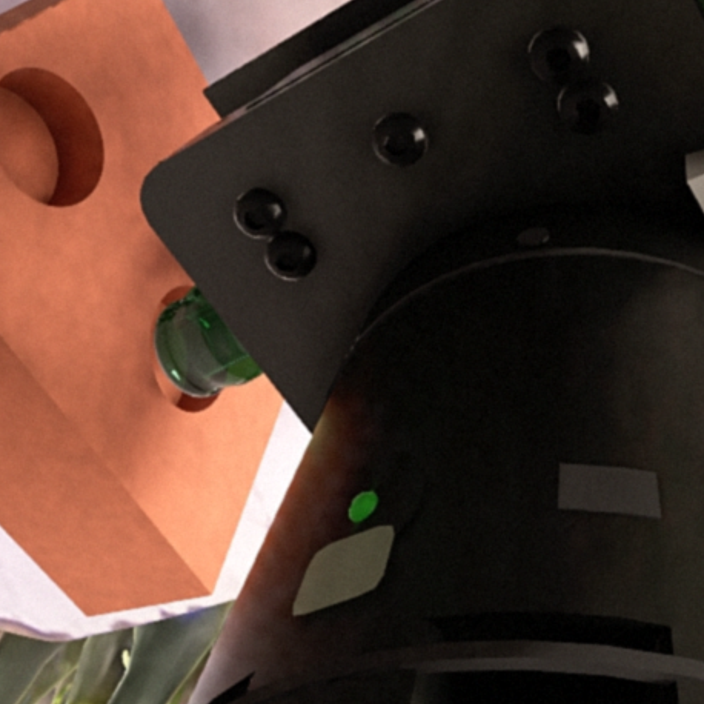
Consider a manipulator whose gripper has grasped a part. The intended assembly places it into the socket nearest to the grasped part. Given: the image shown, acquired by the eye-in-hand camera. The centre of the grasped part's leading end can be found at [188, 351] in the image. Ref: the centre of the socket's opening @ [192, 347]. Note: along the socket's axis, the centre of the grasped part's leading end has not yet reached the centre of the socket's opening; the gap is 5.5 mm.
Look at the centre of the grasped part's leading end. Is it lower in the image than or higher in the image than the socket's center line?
lower
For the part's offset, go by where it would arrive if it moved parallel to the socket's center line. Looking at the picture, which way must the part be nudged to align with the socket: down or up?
Up
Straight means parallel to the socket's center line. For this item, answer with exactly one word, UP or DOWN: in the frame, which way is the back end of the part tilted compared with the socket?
UP
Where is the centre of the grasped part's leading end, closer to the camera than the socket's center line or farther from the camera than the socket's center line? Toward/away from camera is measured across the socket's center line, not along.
closer
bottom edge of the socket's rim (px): [201, 411]
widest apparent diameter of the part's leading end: 99 px
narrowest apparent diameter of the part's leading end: 64 px
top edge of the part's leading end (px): [171, 305]
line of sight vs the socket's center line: 55°
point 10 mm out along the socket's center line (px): [224, 339]
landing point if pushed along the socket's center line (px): [169, 355]
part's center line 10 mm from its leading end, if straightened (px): [221, 343]
